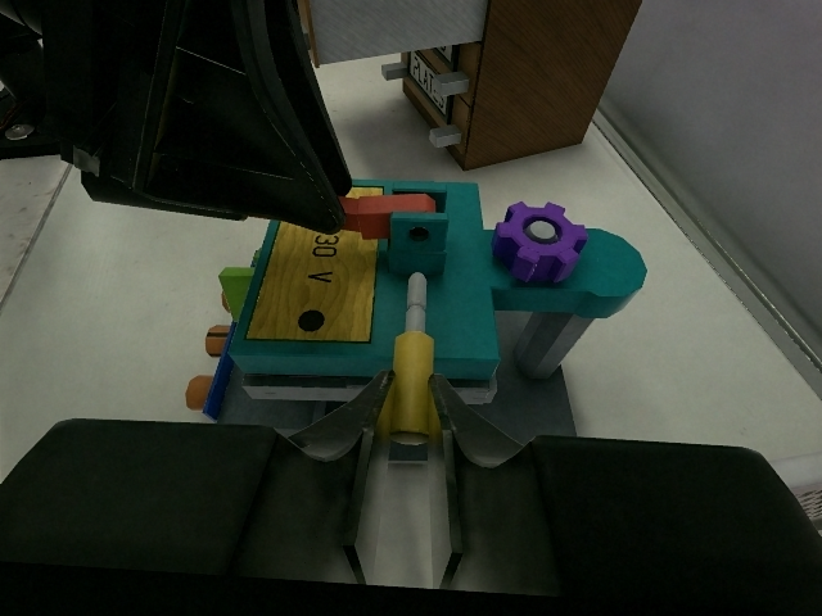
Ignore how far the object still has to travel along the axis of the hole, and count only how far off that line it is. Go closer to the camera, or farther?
Farther.

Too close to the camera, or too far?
Too close.
